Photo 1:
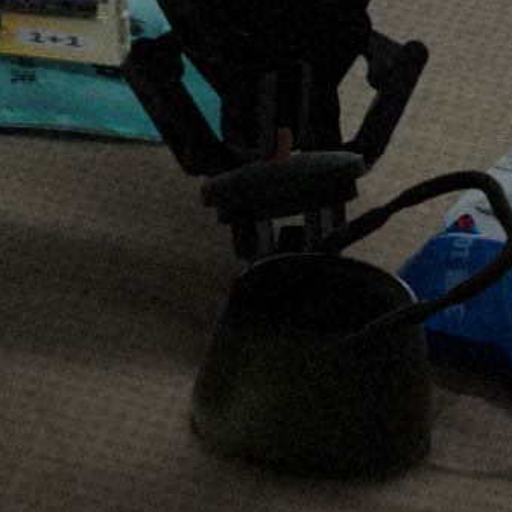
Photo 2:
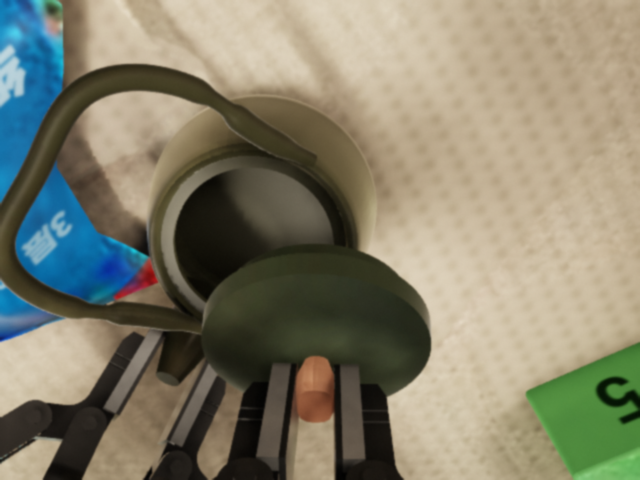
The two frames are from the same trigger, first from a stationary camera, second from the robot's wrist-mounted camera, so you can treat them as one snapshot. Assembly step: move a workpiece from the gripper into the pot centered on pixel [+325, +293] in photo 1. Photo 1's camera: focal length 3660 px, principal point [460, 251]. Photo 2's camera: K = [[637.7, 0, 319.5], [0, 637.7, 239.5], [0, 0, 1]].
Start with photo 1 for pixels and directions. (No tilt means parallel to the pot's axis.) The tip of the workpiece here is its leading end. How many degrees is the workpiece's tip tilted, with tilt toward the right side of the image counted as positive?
18°
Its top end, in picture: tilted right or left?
left
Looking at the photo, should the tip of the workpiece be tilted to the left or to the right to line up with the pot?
To the left.
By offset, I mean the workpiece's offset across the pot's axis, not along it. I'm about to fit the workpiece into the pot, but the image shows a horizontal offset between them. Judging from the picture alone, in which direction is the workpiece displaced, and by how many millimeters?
Left, 19 mm.
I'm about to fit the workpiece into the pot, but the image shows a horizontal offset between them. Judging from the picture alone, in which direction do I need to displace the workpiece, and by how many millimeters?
Right, 19 mm.
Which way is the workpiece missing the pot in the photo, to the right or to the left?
It's missing it to the left.
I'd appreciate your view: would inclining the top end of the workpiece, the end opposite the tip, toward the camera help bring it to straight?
Yes
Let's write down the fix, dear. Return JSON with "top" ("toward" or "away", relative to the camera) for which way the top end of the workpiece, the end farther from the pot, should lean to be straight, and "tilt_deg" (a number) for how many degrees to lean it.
{"top": "toward", "tilt_deg": 20}
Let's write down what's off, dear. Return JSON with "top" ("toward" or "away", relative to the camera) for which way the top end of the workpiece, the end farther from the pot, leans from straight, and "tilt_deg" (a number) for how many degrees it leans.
{"top": "away", "tilt_deg": 20}
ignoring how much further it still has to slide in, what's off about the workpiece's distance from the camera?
it's too close
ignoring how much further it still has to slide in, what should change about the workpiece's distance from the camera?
make it farther
